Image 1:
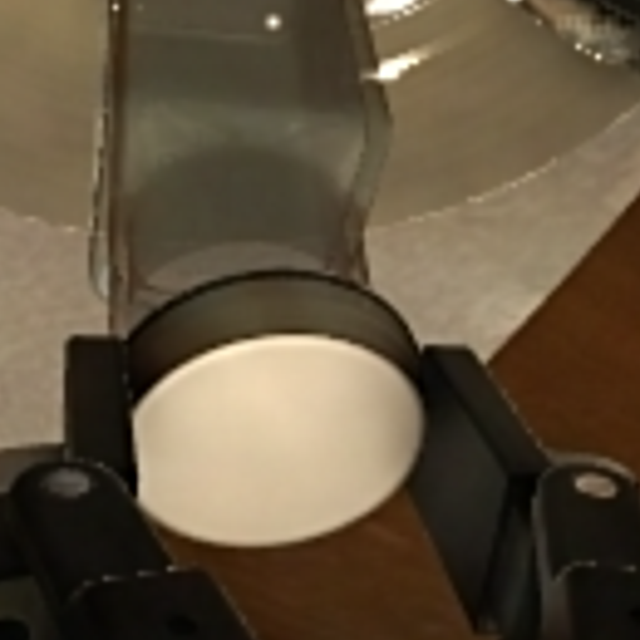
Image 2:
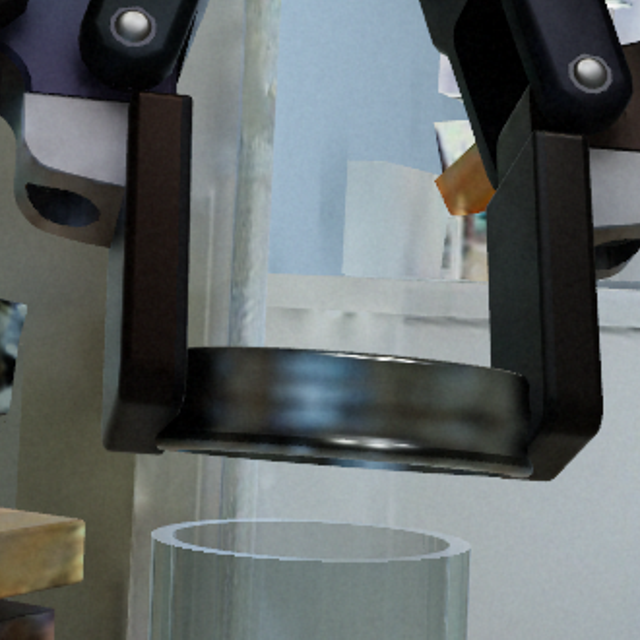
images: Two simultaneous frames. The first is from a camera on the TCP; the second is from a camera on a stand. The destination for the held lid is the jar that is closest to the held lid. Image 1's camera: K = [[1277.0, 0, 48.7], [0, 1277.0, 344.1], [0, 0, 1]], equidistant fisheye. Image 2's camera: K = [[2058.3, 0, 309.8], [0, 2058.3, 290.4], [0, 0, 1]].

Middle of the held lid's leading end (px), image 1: (263, 389)
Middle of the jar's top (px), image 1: (242, 326)
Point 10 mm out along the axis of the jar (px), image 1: (245, 381)
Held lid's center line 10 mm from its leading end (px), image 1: (272, 443)
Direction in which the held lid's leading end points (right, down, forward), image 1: [-0.01, -0.68, 0.73]
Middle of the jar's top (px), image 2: (311, 538)
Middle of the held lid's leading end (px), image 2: (342, 463)
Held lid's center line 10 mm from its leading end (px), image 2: (349, 377)
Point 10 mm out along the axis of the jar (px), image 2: (313, 452)
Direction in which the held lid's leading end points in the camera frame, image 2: [-0.08, 0.99, -0.11]
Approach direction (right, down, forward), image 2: [-0.03, 1.00, 0.01]
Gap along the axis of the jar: 9.1 mm
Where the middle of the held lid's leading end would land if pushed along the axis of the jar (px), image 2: (340, 541)
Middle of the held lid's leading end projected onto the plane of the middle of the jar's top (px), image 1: (259, 340)

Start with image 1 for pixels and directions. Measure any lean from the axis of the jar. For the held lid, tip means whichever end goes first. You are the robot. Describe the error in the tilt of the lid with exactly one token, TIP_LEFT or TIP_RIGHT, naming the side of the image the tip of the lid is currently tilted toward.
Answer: TIP_LEFT

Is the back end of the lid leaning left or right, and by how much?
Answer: Right, 4.7°

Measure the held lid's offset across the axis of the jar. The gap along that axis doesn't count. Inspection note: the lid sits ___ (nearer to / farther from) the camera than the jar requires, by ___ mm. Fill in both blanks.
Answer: Farther from, 3.2 mm

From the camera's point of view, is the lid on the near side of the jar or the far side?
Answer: The far side.

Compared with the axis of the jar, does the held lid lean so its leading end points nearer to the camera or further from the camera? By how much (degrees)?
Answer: Further, 5.3°

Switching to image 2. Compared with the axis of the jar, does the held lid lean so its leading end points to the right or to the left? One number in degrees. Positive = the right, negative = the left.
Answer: -2.4

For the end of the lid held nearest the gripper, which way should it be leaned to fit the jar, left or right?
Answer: left
